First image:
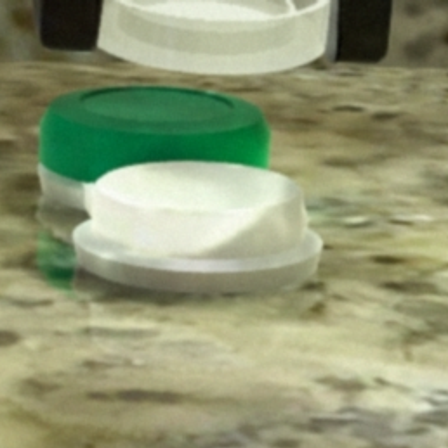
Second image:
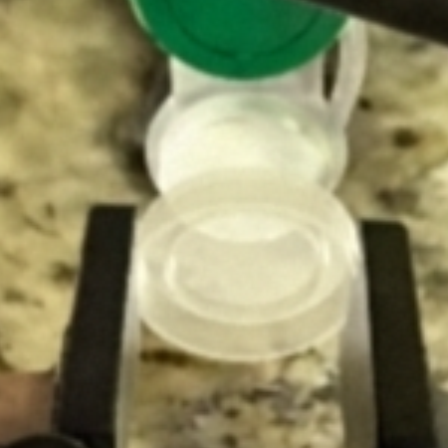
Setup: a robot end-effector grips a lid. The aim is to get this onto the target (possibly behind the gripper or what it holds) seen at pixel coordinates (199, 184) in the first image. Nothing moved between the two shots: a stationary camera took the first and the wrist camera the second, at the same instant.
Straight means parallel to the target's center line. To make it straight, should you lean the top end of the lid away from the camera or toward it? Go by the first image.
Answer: away
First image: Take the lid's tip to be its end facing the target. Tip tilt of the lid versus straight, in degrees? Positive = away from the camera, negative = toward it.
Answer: +6°
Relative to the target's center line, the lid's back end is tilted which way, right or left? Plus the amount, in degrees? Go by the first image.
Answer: right, 1 degree
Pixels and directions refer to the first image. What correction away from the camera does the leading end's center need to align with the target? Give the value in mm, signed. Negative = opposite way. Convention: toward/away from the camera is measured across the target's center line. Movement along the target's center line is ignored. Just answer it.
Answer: -1.7
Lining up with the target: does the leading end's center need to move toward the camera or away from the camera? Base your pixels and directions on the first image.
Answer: toward
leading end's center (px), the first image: [206, 34]
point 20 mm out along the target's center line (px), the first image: [205, 31]
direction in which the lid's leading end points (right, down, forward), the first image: [-0.09, 0.90, 0.44]
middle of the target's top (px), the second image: [245, 180]
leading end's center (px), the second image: [245, 250]
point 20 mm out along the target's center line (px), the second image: [242, 262]
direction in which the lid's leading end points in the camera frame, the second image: [0.04, -0.72, 0.70]
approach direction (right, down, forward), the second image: [0.04, -0.63, 0.77]
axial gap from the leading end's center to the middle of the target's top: 19.3 mm
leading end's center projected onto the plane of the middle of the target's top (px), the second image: [247, 171]
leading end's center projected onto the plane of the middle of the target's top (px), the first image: [200, 181]
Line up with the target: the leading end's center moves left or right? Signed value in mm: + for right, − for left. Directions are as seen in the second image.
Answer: -0.4
